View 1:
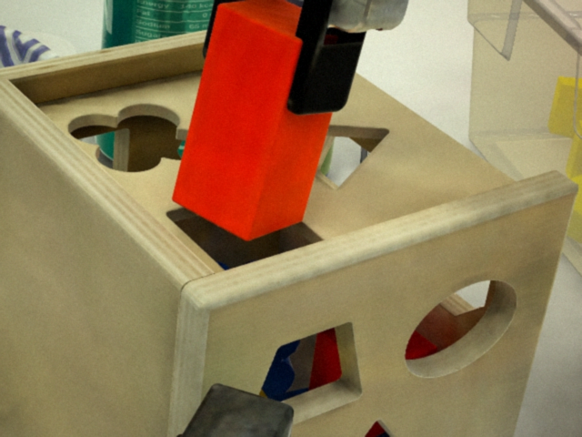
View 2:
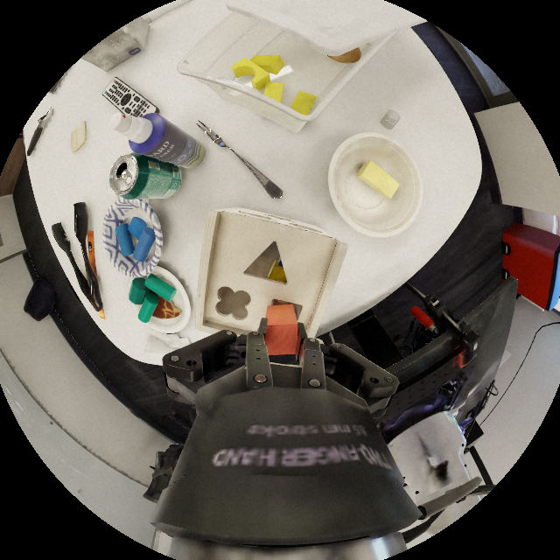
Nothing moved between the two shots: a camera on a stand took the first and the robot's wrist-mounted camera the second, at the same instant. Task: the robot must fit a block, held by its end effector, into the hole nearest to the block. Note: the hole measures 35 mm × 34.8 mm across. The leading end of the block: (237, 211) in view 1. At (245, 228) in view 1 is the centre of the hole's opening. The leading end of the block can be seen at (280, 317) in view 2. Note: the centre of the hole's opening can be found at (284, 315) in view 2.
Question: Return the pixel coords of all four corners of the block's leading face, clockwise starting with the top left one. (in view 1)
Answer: (169, 201), (228, 183), (303, 222), (246, 243)

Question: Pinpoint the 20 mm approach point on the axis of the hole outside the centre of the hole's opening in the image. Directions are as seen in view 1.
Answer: (252, 169)

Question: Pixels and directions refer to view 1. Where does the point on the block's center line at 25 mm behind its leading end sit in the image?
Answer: (257, 134)

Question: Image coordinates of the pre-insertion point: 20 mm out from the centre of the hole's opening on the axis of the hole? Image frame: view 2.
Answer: (284, 324)

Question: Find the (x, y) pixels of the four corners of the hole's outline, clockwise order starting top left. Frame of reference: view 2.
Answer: (272, 298), (303, 305), (294, 330), (265, 324)

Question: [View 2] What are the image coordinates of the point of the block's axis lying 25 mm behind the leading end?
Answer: (281, 325)

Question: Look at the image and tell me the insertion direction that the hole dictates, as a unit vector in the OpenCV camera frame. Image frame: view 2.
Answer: [0.01, -0.36, 0.93]

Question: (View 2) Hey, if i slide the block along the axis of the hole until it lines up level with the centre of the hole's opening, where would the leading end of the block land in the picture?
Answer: (280, 315)

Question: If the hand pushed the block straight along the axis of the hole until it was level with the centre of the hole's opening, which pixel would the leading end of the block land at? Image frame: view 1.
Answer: (236, 223)

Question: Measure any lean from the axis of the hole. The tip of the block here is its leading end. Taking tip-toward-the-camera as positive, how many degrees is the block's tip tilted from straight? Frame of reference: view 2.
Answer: -11 degrees

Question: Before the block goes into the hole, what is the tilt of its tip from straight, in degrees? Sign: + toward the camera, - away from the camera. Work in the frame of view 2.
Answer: -11°

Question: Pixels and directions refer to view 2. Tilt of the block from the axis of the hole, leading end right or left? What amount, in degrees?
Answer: left, 1°

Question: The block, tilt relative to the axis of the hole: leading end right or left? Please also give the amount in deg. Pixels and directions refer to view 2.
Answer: left, 1°

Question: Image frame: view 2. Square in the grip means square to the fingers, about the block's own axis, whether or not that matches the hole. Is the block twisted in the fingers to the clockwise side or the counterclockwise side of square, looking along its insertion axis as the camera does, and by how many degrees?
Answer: the counterclockwise side, 11 degrees

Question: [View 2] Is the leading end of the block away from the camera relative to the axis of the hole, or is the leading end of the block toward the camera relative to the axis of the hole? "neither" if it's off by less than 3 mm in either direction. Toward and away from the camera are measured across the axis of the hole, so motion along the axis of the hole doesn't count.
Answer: neither

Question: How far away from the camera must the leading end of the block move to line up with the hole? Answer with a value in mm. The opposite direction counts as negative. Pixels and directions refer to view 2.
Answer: -0.1

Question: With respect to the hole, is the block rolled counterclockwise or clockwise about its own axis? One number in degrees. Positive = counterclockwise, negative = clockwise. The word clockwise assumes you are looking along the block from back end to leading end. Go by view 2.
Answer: +18

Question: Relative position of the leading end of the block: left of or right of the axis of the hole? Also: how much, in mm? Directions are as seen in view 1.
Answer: left, 2.9 mm

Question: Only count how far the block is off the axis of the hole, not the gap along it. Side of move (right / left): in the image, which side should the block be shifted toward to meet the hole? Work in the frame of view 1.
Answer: Right
